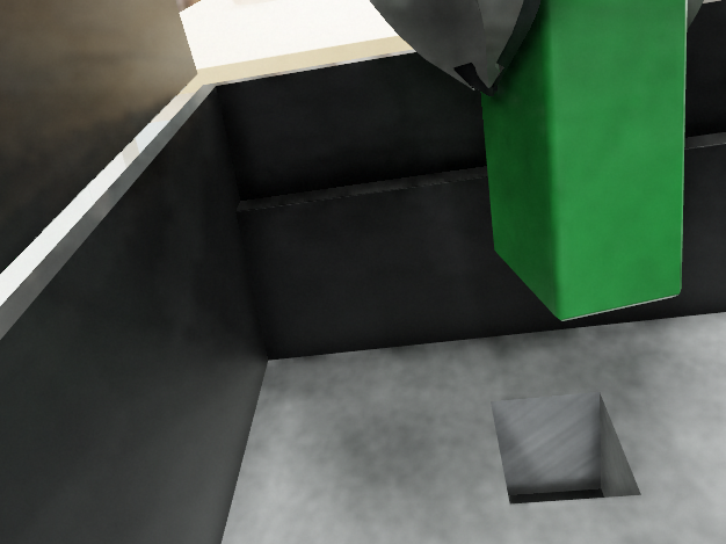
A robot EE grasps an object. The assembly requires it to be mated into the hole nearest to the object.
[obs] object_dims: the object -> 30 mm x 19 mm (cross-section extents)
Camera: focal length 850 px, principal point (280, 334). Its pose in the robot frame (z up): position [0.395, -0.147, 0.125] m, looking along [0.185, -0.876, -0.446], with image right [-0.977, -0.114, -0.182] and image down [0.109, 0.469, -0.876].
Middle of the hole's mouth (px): (558, 443)
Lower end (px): (579, 274)
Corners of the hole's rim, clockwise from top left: (489, 401), (600, 391), (642, 495), (509, 504)
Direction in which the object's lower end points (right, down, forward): [0.19, 0.87, 0.45]
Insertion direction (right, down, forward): [0.18, 0.88, 0.45]
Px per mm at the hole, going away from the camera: 3.2
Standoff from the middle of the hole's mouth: 34.5 mm
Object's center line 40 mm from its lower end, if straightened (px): (572, 15)
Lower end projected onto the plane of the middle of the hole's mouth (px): (584, 448)

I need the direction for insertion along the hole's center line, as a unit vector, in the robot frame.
[0.00, 0.00, -1.00]

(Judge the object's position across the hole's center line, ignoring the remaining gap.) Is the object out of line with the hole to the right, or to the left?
right

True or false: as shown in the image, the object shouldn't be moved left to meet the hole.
False

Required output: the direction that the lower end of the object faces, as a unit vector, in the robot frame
[-0.01, 0.00, -1.00]

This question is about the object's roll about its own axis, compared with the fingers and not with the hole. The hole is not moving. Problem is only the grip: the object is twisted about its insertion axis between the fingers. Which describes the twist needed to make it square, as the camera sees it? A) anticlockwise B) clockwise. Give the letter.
B

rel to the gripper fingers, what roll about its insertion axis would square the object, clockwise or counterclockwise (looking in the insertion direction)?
clockwise

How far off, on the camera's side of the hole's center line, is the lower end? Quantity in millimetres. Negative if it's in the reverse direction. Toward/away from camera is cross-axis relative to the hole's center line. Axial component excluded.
+1.4

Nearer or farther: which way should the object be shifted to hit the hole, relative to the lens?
Farther

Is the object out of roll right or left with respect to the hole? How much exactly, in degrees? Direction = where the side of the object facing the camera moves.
Right, 12.2°

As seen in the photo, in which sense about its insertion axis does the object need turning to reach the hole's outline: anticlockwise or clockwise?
clockwise

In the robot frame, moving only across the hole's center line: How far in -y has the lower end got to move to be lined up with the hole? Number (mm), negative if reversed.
+2.1

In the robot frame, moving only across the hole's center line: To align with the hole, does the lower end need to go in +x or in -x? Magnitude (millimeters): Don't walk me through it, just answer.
+x, 4.2 mm

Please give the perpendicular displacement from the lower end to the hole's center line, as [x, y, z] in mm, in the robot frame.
[4.2, -2.1, 0.0]
